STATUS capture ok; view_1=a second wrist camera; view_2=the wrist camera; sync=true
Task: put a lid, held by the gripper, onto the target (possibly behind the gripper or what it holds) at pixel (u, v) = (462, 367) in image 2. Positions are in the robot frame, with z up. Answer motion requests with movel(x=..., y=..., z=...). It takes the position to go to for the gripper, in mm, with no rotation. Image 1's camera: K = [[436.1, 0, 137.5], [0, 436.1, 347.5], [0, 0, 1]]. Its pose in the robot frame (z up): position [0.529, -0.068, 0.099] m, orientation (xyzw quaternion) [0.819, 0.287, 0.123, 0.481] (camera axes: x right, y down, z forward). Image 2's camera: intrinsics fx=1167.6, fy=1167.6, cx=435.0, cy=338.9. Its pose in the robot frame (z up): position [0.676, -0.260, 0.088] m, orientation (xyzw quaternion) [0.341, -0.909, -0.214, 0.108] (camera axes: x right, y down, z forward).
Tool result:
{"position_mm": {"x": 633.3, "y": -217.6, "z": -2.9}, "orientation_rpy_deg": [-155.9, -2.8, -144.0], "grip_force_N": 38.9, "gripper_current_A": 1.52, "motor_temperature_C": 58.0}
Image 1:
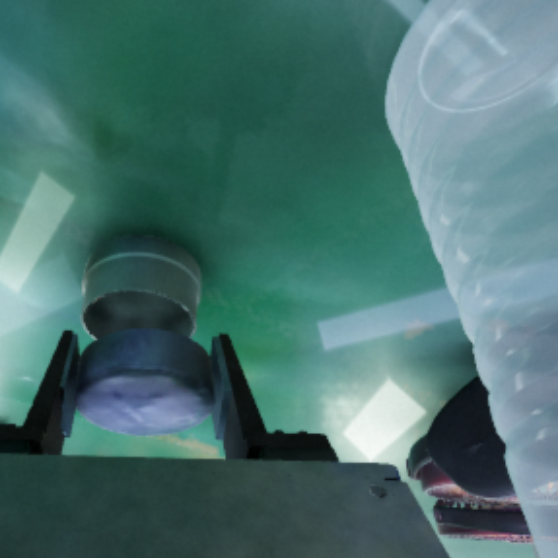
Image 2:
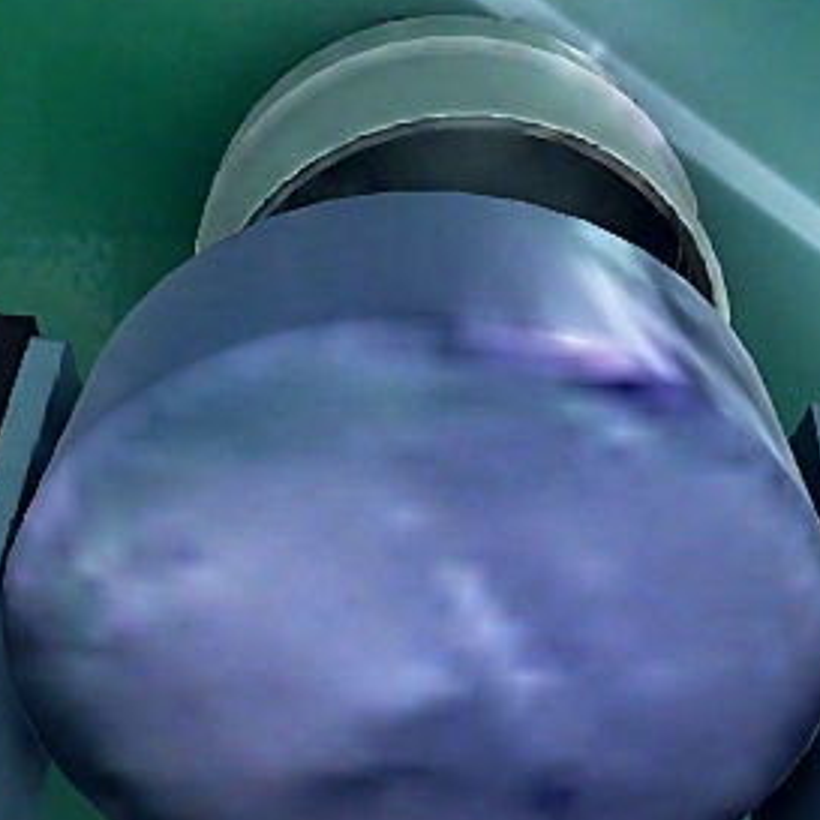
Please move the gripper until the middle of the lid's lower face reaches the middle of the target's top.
movel(x=629.8, y=-221.2, z=-28.3)
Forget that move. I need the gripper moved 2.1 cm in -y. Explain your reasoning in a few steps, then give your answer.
Now at {"x": 633.3, "y": -217.6, "z": -2.9}
Move by {"x": 0.0, "y": -21.0, "z": 0.0}
x: 633.3 + 0.0 = 633.3
y: -217.6 - 21.0 = -238.6
z: -2.9 + 0.0 = -2.9
Final answer: movel(x=633.3, y=-238.6, z=-2.9)
